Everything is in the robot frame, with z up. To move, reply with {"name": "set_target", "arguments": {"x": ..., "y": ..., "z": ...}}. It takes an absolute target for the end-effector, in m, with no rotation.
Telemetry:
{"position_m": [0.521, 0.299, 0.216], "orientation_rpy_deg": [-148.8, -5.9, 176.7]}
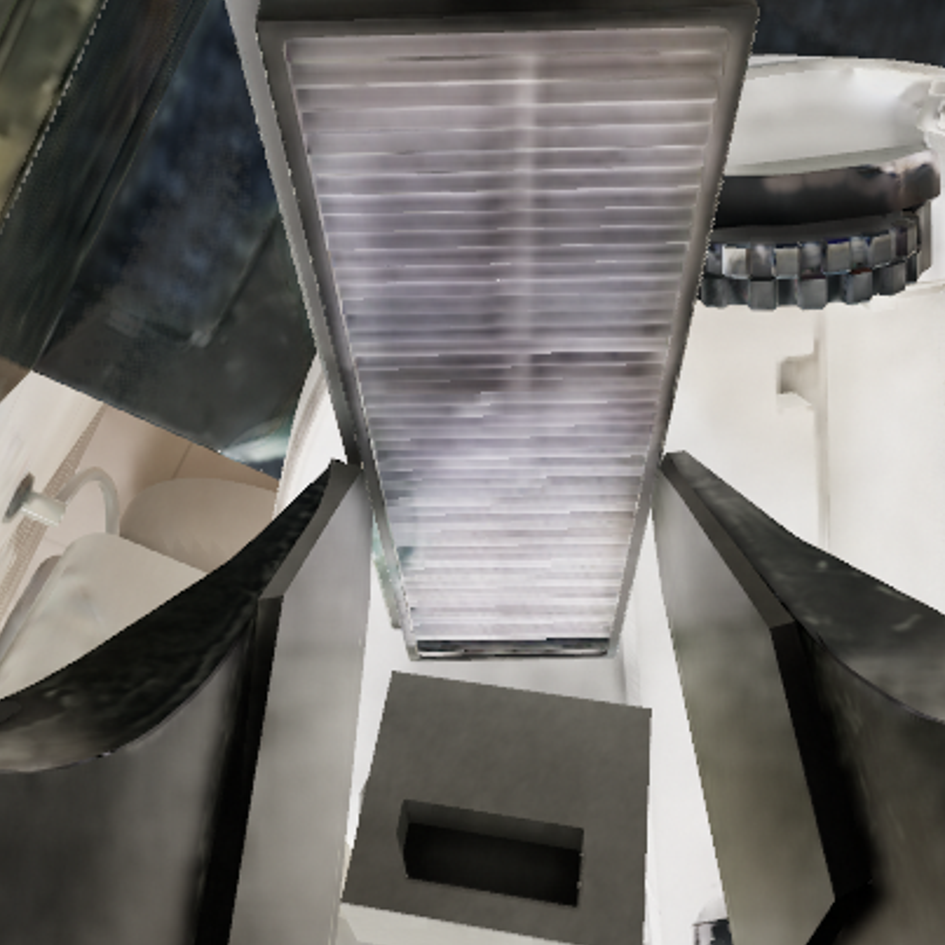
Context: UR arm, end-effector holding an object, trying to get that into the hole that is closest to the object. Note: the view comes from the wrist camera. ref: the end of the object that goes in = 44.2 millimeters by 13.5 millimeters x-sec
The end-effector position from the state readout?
[0.521, 0.299, 0.216]
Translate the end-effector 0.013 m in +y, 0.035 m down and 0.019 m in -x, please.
{"name": "set_target", "arguments": {"x": 0.502, "y": 0.312, "z": 0.181}}
